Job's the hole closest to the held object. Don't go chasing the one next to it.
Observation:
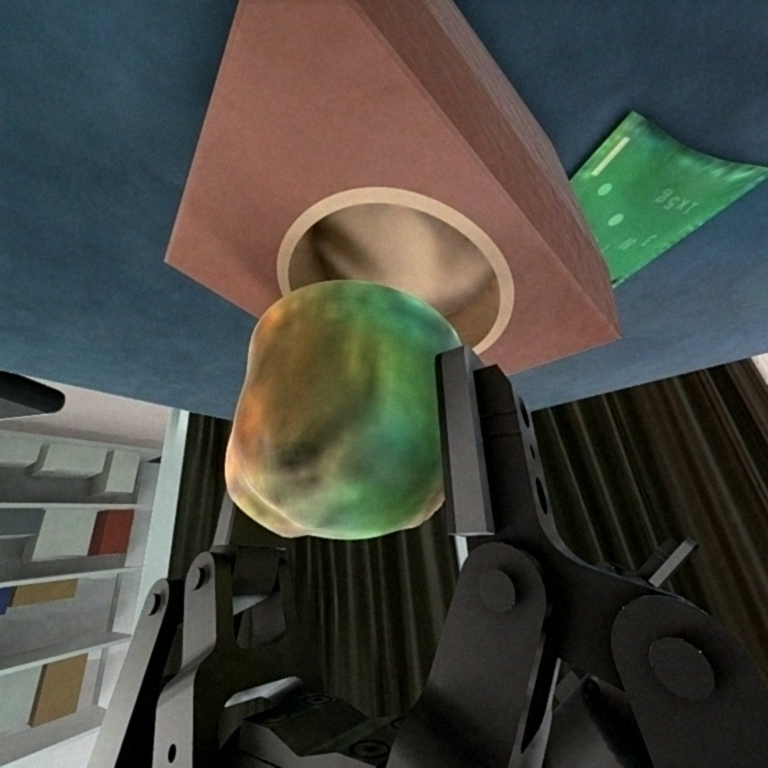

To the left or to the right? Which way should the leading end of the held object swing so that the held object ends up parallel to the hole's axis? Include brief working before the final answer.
Leading end at [358, 356]
50 mm back along its center line: [335, 535]
If it were straight, that would be at [304, 531]
The difference has a component of 30.4 px to the right
At about 4.45 px/mm, that's 30.4 / 4.45 = 6.8 mm
Its rear end leans asin(6.8 / 50) = 8° that way, so its leading end points to the left
Answer: right

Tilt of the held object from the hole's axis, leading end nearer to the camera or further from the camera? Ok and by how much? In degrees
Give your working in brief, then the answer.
If it were straight, the held object would be seen about 57° from end-on
It's seen about 53° from end-on
Its rear end leans 57 - 53 = 4° nearer to the camera, so its leading end points further from the camera
Answer: further, 4 degrees

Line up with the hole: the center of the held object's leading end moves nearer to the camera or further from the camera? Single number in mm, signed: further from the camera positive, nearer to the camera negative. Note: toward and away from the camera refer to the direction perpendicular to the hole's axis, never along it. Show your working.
Leading end at [358, 356], hole at [389, 306]
Gap along the axis ≈ 16.7 mm
Pushed straight in, it lands at [371, 315]
Its miss has a component of 14.8 px further from the camera
Scale that way ≈ 2.12 px/mm
Offset = 14.8 / 2.12 = 7.0 mm
Answer: -7.0
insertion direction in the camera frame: [0.21, -0.84, 0.50]
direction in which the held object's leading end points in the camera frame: [0.06, -0.83, 0.55]
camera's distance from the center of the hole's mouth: 10.8 cm
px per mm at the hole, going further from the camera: 2.2
